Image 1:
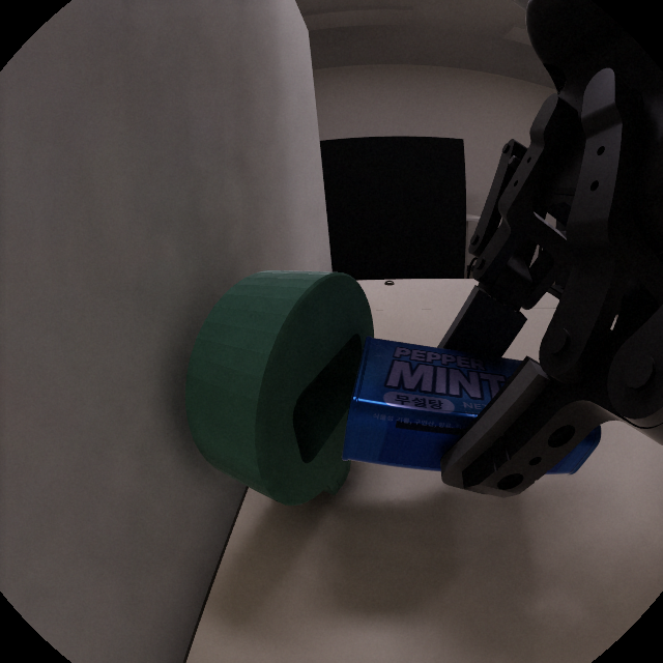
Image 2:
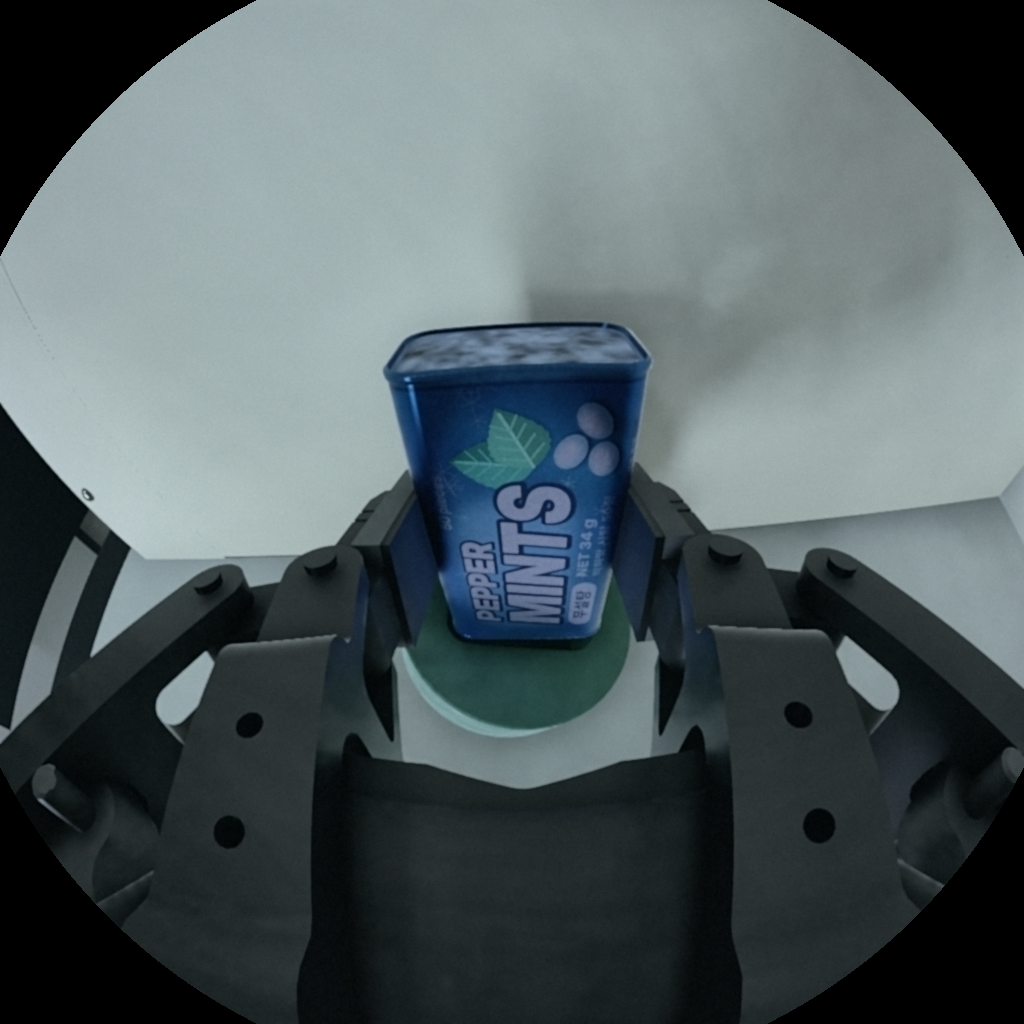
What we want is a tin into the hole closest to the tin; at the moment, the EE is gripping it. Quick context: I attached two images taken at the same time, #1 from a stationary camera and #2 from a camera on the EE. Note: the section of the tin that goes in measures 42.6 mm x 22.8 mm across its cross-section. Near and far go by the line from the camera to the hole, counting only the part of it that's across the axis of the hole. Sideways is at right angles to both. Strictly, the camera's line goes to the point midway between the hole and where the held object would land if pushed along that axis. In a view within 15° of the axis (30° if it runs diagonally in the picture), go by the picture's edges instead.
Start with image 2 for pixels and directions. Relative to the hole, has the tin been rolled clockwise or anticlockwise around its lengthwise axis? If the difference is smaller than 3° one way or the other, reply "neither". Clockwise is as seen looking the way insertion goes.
neither
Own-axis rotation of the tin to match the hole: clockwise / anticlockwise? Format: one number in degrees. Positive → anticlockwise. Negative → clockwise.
1.2
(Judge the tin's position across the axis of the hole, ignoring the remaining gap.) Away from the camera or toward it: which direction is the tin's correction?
Away from the camera.
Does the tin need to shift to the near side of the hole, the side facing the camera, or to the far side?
far
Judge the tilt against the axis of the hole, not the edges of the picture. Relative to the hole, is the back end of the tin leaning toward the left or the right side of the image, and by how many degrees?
Toward the left side, 16.8 degrees
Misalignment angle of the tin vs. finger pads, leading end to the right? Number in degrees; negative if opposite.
-0.9
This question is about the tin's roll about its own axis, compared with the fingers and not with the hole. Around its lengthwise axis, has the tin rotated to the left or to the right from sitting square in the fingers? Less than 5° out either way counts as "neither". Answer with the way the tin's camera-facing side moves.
neither
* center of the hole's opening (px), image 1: (335, 394)
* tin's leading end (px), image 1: (355, 392)
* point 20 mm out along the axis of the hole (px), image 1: (395, 407)
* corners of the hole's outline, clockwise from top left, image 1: (360, 327), (363, 386), (304, 472), (289, 406)
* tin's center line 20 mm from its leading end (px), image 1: (419, 402)
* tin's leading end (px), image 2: (526, 605)
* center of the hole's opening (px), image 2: (522, 607)
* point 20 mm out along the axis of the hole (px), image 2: (540, 579)
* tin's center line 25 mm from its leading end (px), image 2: (526, 551)
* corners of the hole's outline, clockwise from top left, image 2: (452, 562), (587, 577), (593, 651), (444, 640)
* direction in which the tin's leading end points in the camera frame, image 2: [0.03, 0.72, 0.69]
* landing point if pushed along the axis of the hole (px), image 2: (520, 614)
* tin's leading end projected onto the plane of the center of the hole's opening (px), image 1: (335, 387)
